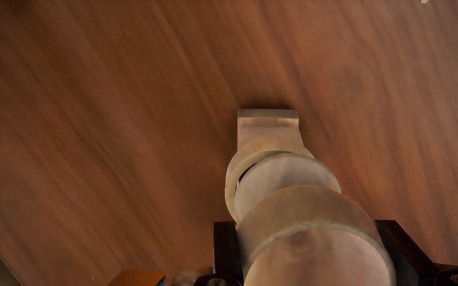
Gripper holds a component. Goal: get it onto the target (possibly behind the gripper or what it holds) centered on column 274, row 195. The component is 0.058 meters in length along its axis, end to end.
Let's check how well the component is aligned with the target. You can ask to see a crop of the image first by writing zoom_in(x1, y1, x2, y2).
zoom_in(140, 16, 410, 286)
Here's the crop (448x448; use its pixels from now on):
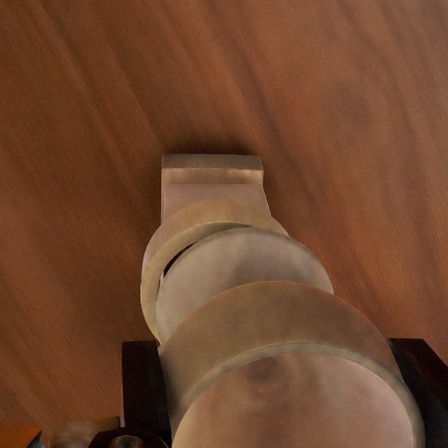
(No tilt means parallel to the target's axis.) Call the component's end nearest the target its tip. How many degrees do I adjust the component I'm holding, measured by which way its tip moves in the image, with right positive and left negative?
4.1°
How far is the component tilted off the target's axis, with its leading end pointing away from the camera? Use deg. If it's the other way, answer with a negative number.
+0.5
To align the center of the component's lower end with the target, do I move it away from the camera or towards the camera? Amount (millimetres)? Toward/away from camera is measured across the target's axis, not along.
away, 0.9 mm
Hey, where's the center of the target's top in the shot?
[223, 297]
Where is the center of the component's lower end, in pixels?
[243, 306]
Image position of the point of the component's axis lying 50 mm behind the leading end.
[284, 434]
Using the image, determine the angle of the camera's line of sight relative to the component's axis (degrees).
28.6 degrees
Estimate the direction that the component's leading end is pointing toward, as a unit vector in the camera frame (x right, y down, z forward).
[-0.04, -0.35, 0.93]
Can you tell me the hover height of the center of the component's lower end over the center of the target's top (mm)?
7.5 mm
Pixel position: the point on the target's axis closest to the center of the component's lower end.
[224, 312]
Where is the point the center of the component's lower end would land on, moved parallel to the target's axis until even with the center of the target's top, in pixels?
[241, 292]
